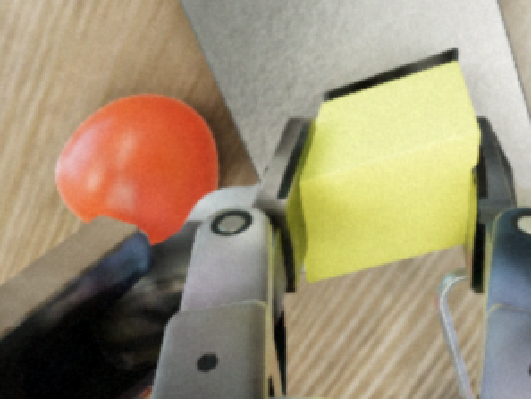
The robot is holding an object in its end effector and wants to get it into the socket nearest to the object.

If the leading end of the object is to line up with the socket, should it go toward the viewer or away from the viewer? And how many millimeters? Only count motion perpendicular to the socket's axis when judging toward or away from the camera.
0.4 mm toward
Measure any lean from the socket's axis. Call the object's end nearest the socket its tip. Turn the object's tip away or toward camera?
away
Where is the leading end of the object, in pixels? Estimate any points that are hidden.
[388, 127]
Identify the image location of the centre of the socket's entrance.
[390, 121]
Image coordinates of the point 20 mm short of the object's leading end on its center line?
[387, 164]
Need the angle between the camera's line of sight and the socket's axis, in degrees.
15
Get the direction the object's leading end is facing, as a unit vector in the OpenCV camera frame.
[0.03, -0.46, 0.89]
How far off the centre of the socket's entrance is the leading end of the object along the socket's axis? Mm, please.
5.2 mm
